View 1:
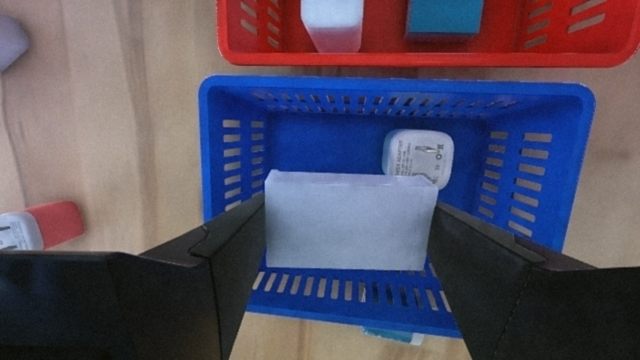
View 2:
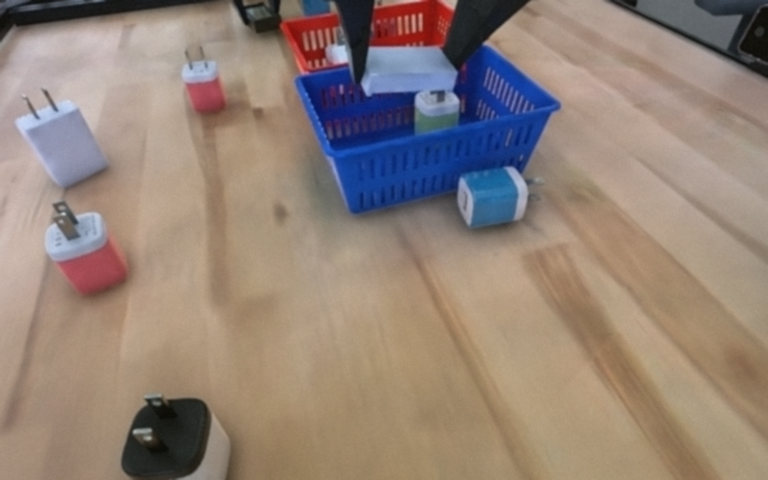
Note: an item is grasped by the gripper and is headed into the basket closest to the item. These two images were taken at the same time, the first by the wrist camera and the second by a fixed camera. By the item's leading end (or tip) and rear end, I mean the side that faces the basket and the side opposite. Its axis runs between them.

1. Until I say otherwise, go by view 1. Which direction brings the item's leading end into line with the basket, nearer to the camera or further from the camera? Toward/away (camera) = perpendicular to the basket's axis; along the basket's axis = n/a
Further
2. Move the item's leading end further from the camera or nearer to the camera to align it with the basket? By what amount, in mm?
3.8 mm further
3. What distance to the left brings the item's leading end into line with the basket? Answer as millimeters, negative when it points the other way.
-10.8
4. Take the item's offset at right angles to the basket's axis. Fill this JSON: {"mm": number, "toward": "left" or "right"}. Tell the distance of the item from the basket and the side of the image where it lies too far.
{"mm": 10.8, "toward": "left"}
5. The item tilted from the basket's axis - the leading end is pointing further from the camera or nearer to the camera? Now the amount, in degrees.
8 degrees nearer
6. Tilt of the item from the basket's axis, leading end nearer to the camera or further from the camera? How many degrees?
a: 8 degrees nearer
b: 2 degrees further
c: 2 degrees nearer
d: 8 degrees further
a
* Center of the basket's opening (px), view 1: (371, 214)
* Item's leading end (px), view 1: (344, 211)
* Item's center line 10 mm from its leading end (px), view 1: (347, 223)
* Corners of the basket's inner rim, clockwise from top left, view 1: (205, 84), (586, 94), (532, 340), (214, 301)
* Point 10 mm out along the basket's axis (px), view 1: (372, 222)
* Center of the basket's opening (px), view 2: (419, 90)
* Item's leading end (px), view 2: (402, 80)
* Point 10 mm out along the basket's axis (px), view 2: (419, 75)
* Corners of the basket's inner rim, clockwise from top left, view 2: (298, 77), (483, 44), (557, 104), (332, 152)
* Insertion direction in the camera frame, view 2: [0.04, 0.72, 0.70]
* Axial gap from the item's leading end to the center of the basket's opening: 7.3 mm
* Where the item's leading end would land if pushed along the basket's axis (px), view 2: (402, 91)
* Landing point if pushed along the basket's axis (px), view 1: (345, 206)
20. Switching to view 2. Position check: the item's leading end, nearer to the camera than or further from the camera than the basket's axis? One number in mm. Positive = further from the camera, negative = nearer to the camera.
-1.4
